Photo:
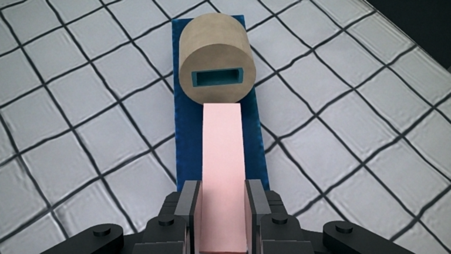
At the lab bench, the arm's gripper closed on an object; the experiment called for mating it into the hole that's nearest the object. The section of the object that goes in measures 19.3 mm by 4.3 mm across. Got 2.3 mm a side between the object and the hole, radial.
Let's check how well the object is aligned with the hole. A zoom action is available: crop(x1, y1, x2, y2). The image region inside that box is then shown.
crop(100, 24, 330, 254)
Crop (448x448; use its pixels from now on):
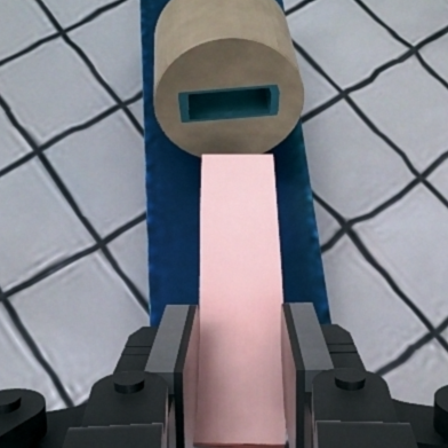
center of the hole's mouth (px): (229, 104)
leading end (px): (238, 157)
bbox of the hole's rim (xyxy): [186, 87, 271, 119]
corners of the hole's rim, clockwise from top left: (186, 94), (271, 87), (271, 113), (189, 119)
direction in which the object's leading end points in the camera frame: [-0.01, -0.86, 0.51]
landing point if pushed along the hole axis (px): (232, 110)

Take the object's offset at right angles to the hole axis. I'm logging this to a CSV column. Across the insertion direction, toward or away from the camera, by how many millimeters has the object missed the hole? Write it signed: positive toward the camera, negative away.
-2

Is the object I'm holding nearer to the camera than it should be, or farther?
It's farther than it should be.

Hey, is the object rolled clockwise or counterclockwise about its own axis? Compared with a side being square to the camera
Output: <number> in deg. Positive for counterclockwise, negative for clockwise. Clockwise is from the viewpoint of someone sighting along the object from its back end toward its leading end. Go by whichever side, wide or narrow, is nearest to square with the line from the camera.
1

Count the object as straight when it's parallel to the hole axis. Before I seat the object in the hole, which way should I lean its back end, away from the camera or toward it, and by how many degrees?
Toward the camera, by 16 degrees.

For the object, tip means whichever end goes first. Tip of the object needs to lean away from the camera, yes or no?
Yes

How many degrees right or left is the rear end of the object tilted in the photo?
5° left.
